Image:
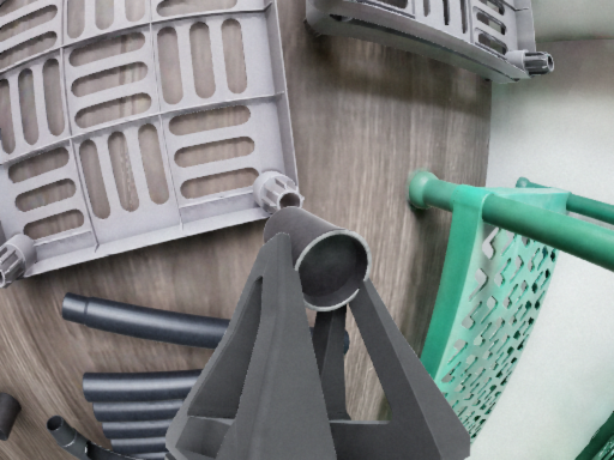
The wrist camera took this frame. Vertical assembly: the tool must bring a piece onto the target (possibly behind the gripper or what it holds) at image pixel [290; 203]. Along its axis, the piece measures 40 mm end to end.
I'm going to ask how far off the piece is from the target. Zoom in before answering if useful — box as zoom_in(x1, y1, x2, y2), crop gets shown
zoom_in(190, 130, 370, 310)
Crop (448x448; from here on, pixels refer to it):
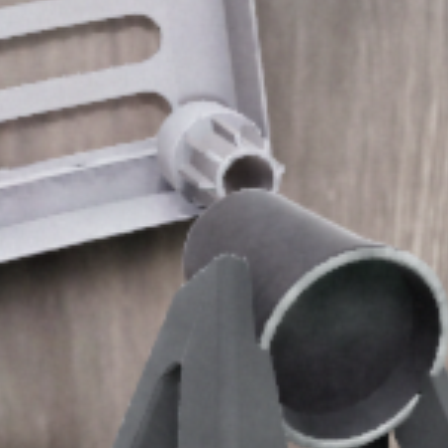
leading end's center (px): (244, 252)
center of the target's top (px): (249, 182)
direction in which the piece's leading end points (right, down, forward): [-0.41, -0.31, 0.86]
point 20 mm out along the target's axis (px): (283, 204)
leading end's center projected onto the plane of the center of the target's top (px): (197, 207)
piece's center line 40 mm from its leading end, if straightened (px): (346, 350)
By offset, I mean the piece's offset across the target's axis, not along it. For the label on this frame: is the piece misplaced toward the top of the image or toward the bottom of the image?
Bottom
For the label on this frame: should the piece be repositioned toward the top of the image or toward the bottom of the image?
Top
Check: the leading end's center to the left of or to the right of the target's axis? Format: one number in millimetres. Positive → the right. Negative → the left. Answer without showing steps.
-11.3
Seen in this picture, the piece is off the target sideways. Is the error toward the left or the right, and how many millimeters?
Toward the left, 11.3 mm
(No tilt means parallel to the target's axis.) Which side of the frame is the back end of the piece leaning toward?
Right
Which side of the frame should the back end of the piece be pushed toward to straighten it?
Left
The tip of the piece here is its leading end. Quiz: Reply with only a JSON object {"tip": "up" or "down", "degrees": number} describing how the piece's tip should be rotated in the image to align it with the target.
{"tip": "down", "degrees": 1.5}
